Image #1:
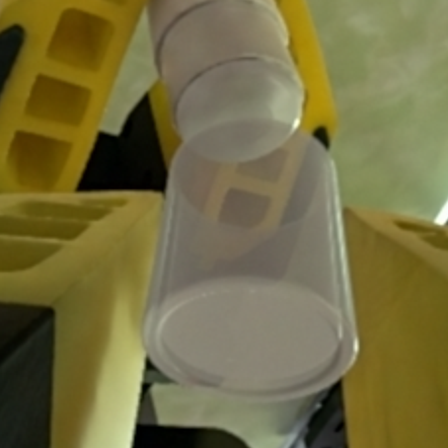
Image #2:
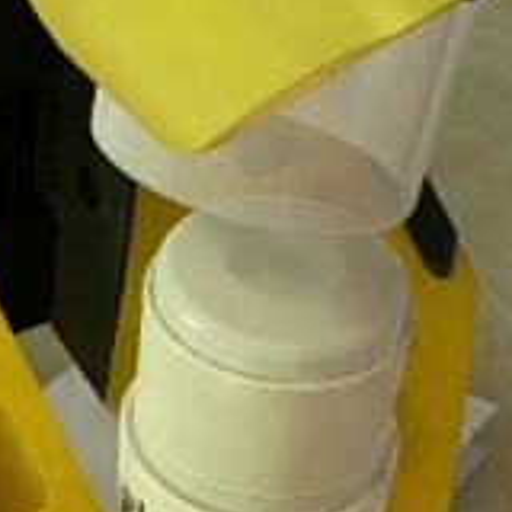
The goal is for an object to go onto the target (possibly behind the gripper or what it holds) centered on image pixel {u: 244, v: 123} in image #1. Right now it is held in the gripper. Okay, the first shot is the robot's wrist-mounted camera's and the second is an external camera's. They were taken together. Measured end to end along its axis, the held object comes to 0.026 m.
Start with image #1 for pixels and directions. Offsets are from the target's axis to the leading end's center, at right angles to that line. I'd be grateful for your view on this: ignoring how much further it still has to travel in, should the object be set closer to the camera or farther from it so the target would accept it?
closer
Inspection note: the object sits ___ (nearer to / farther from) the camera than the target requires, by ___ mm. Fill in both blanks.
Farther from, 3 mm
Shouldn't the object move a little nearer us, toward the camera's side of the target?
Yes
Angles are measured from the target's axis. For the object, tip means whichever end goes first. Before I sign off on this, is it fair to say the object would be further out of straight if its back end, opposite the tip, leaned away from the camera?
No
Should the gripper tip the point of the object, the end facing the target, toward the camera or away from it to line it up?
Toward the camera
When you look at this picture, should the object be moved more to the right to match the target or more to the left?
right
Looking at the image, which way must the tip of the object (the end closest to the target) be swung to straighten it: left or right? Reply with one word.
left
